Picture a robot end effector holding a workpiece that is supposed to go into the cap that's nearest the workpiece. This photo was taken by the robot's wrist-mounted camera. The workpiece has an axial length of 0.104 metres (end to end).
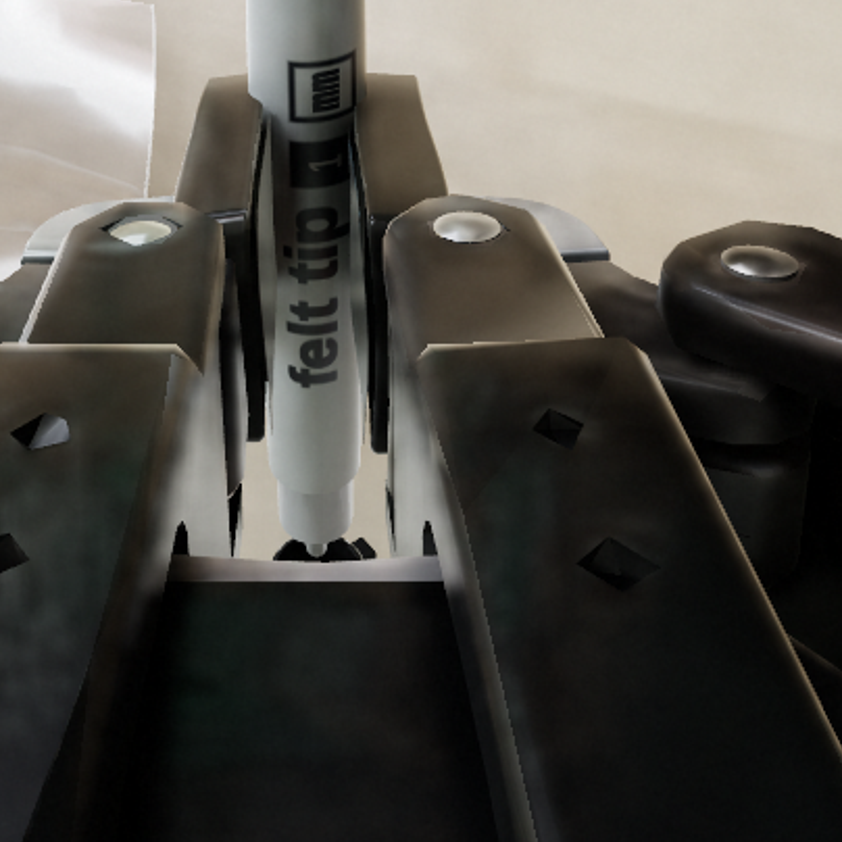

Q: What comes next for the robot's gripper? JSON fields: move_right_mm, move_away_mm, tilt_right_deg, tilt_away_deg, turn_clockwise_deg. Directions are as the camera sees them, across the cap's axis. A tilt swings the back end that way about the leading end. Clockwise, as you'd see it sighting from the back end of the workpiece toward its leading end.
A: {"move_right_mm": 0.2, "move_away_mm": 0.0, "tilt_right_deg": 0, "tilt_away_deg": 0, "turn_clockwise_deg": 0}
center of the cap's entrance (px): (318, 569)
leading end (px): (316, 552)
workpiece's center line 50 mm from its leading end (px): (310, 238)
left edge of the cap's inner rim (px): (275, 568)
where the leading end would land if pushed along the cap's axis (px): (316, 569)
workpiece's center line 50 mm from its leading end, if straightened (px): (313, 238)
